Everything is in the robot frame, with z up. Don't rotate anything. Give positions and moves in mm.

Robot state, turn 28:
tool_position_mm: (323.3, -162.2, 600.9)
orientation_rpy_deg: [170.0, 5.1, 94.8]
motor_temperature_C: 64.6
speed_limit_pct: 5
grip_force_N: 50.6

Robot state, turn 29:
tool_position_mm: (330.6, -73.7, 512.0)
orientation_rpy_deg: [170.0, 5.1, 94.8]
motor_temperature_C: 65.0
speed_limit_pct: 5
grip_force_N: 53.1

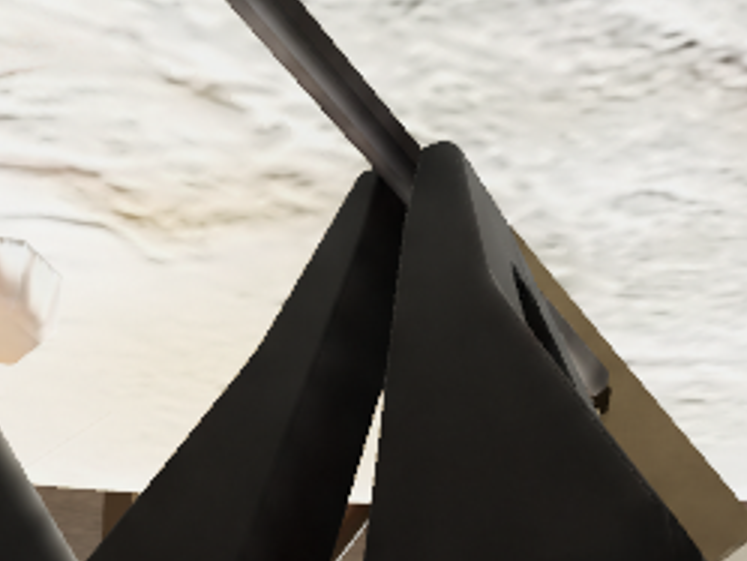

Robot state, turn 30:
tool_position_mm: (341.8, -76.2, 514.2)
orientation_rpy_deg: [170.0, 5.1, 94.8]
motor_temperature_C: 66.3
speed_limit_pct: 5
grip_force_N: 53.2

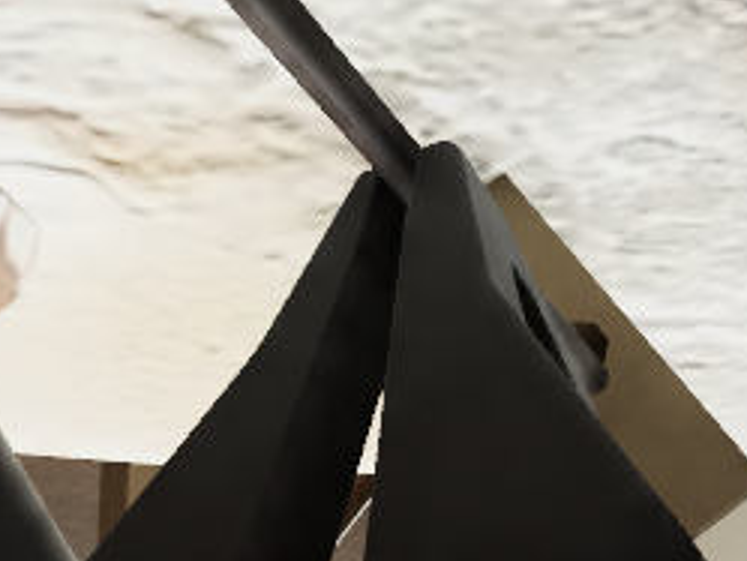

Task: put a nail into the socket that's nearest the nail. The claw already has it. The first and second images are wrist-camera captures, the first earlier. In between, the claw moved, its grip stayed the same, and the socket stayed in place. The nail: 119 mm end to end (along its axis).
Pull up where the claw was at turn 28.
(323.3, -162.2, 600.9)
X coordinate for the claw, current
341.8
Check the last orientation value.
[170.0, 5.1, 94.8]
